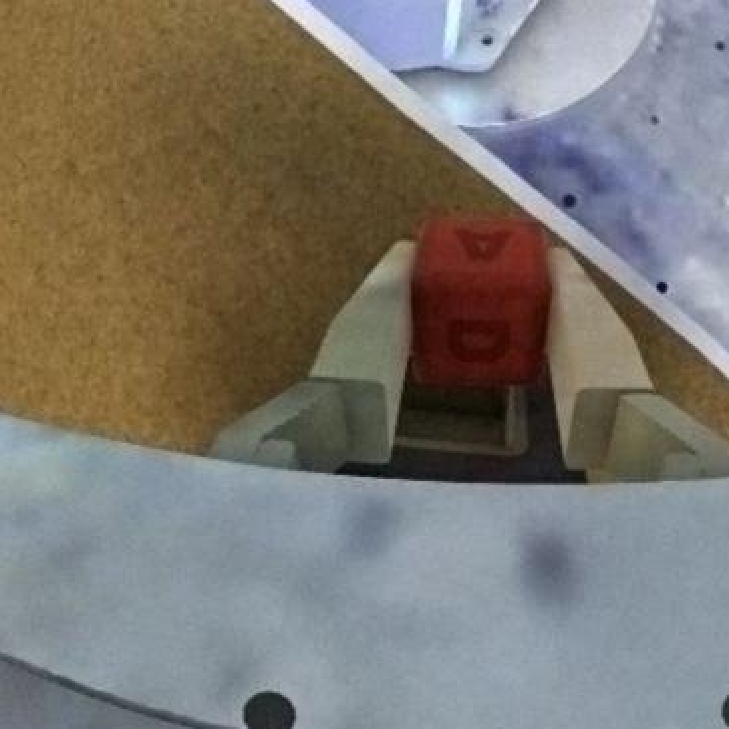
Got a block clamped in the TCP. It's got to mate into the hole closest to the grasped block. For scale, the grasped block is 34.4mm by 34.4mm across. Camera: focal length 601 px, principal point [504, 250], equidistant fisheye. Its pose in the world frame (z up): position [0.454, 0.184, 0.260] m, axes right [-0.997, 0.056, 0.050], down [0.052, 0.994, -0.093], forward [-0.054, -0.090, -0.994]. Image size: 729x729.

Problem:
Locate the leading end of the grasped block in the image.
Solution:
[478, 349]
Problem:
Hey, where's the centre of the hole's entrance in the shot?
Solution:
[442, 395]
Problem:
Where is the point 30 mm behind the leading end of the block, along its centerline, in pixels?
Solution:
[482, 260]
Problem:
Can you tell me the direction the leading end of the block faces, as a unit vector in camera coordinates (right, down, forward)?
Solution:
[-0.06, 0.86, 0.50]
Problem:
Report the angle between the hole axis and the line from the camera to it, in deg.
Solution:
55.0°
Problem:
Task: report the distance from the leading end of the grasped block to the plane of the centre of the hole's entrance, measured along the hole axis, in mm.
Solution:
8.8 mm
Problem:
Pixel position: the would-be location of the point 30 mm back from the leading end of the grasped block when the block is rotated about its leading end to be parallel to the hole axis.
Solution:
[488, 252]
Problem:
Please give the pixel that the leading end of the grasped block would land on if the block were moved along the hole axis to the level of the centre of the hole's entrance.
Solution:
[475, 375]
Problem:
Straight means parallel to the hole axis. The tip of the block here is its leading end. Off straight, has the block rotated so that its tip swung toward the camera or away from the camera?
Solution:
Away from the camera
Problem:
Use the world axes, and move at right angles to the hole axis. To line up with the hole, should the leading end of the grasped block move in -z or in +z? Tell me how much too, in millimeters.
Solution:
+z, 10.9 mm
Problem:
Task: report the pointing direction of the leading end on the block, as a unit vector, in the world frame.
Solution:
[0.07, 0.81, -0.58]
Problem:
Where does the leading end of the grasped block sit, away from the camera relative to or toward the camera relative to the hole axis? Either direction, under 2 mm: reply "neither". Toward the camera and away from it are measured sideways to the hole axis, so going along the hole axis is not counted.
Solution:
Away
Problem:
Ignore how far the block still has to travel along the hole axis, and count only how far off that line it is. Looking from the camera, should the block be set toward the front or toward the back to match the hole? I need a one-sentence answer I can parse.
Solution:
It should be set toward the front.
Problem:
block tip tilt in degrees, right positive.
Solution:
3.0
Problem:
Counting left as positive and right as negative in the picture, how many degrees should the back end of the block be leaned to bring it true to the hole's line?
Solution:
-3.0°
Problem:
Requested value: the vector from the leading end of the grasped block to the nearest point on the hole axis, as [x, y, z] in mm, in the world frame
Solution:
[9.5, 4.0, 10.9]
